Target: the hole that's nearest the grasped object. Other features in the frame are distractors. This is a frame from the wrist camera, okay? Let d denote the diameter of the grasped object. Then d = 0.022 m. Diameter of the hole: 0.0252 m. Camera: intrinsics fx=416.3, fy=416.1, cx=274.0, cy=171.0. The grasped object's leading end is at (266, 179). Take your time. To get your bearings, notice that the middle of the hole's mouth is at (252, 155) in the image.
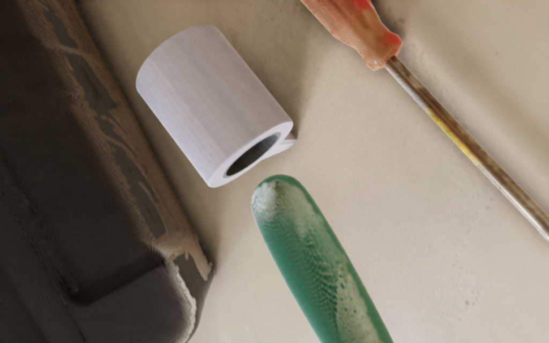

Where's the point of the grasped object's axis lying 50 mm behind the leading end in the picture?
(342, 311)

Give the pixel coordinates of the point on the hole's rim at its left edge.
(226, 175)

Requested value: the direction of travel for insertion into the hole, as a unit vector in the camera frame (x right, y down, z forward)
[-0.61, -0.78, 0.14]

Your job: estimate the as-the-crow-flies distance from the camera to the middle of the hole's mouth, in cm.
16.2 cm

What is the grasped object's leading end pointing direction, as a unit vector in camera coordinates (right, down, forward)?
[-0.48, -0.83, 0.27]

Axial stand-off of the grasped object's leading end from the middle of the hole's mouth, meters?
0.013 m

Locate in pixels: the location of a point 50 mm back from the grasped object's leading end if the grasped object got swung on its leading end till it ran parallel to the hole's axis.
(358, 297)

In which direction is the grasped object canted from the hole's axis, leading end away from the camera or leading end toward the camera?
away

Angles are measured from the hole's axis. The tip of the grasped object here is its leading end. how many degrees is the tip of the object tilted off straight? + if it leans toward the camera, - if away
-8°

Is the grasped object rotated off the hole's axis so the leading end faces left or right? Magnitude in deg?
right, 8°

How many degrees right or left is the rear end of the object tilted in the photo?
8° left.

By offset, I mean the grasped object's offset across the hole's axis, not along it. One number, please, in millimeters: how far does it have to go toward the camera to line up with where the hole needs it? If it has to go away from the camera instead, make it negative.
-15 mm

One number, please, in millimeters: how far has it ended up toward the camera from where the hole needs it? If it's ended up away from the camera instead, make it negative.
+15 mm
